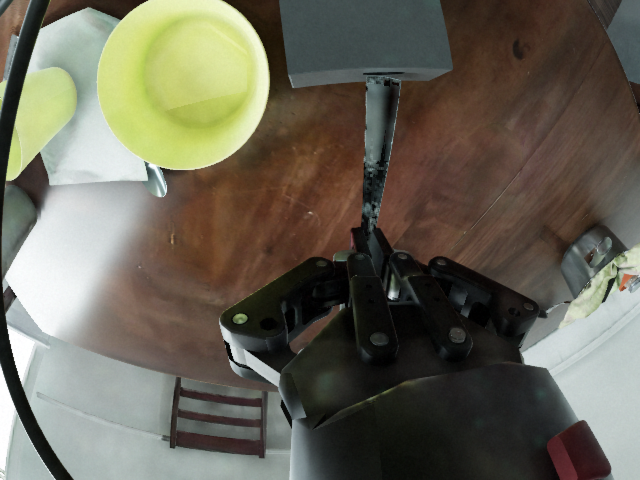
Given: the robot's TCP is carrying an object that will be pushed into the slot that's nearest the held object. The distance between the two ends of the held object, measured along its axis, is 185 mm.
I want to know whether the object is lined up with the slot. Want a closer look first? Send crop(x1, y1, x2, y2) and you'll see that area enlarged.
crop(270, 40, 460, 230)
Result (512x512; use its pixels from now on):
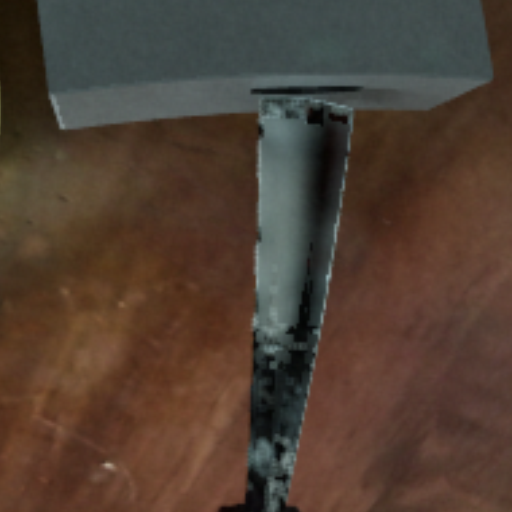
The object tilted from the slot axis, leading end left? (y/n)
No
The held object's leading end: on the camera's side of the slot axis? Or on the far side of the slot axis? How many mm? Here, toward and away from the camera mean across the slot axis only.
Can't tell exactly from this view: probably between 11 mm to the camera's side and 0 mm. I'd look again from closer, or from another side.
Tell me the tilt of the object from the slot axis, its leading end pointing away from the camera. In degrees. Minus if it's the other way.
-8
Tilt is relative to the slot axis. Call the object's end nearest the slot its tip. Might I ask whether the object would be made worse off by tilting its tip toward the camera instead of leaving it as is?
Yes
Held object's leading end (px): (306, 97)
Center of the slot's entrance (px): (305, 90)
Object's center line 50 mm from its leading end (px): (285, 346)
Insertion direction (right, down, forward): [-0.12, -0.93, -0.34]
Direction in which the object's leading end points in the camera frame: [0.03, -0.86, -0.50]
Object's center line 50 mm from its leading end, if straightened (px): (333, 355)
